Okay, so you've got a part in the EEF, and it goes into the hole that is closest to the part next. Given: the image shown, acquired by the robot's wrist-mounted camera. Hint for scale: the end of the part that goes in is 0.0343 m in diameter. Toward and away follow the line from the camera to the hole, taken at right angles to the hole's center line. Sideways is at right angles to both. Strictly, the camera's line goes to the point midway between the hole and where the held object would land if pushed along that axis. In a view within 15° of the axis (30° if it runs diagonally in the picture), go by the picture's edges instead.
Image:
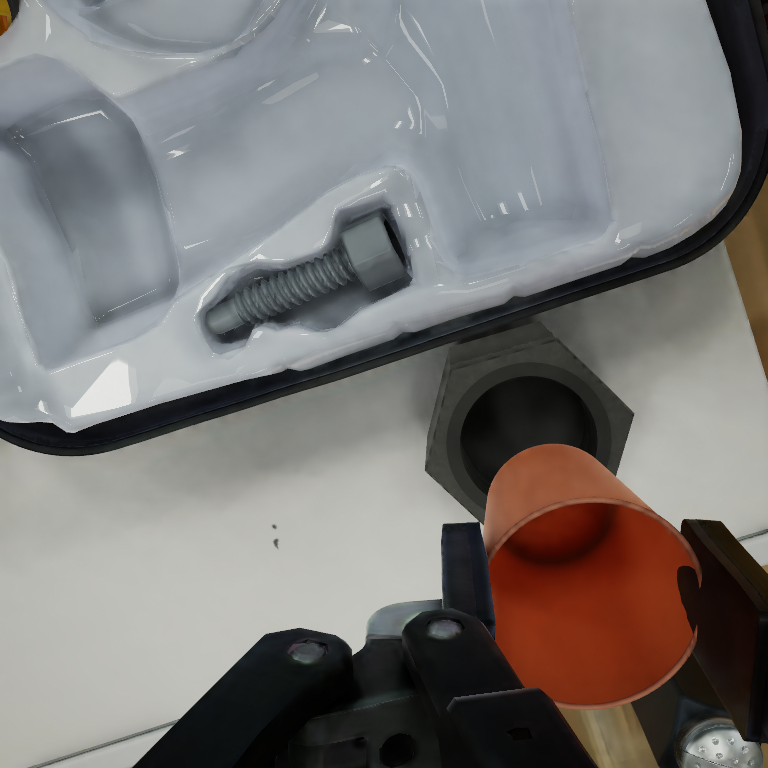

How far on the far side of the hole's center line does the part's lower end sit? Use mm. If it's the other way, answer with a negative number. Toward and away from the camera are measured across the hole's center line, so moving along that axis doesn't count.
6.9
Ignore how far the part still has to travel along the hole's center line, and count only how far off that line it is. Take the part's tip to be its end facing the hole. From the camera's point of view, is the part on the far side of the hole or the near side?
The far side
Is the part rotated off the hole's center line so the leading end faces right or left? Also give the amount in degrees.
0.4° left
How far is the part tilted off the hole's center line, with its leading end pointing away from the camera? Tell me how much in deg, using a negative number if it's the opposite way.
-2.4
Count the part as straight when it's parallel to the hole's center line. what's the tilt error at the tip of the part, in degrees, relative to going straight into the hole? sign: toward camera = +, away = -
+2.4°
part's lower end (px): (550, 503)
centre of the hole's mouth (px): (528, 443)
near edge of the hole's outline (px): (504, 380)
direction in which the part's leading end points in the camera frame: [0.04, -0.22, 0.97]
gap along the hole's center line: 31.2 mm
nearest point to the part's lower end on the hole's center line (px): (541, 476)
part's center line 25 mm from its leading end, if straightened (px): (565, 542)
